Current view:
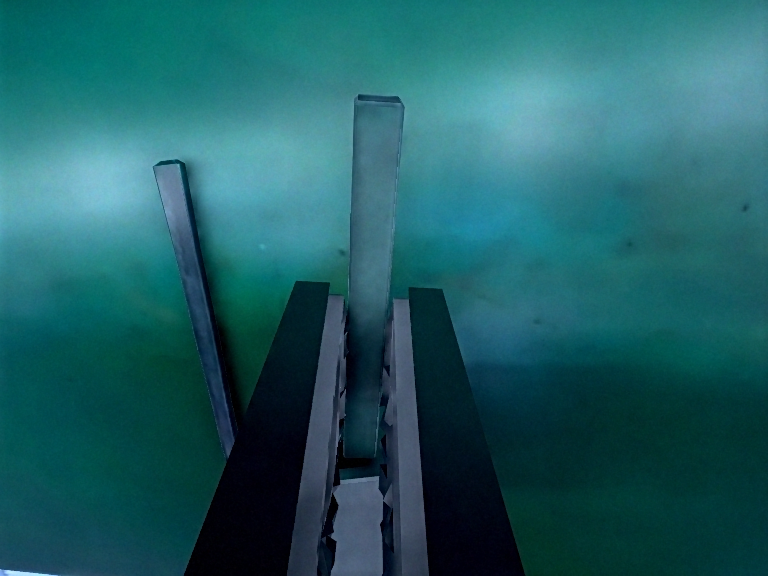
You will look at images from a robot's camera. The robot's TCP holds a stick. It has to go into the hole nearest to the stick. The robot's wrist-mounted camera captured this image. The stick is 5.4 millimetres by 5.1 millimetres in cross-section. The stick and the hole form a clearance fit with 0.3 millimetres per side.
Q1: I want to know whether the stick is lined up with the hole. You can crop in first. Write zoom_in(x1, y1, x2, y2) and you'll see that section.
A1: zoom_in(210, 250, 440, 480)
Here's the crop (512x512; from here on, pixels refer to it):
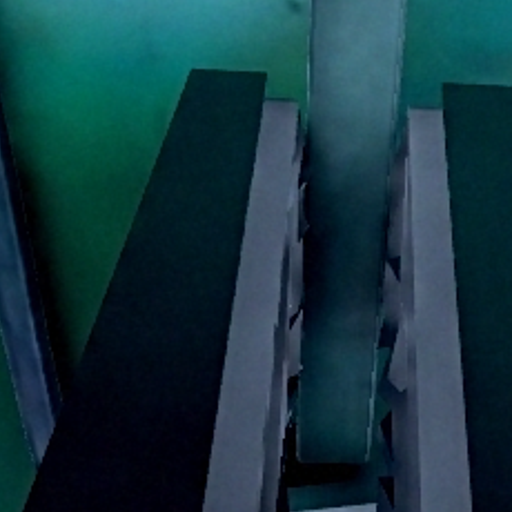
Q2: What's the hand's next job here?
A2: Swing the stick's rear end 8° left and 16° farther from the camera, pivoting on its leading end. Shift the stick 1.9 mm left. Then slide it straight in.
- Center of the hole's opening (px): (309, 452)
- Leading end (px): (332, 435)
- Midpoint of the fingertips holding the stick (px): (348, 189)
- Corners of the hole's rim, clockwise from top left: (273, 431), (349, 423), (347, 474), (265, 483)
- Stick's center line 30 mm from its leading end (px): (353, 71)
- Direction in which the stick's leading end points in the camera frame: [-0.06, 0.86, 0.50]
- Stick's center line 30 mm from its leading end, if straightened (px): (271, 29)
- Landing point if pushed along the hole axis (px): (334, 448)
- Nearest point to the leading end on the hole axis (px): (307, 439)
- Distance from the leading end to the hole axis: 1.9 mm
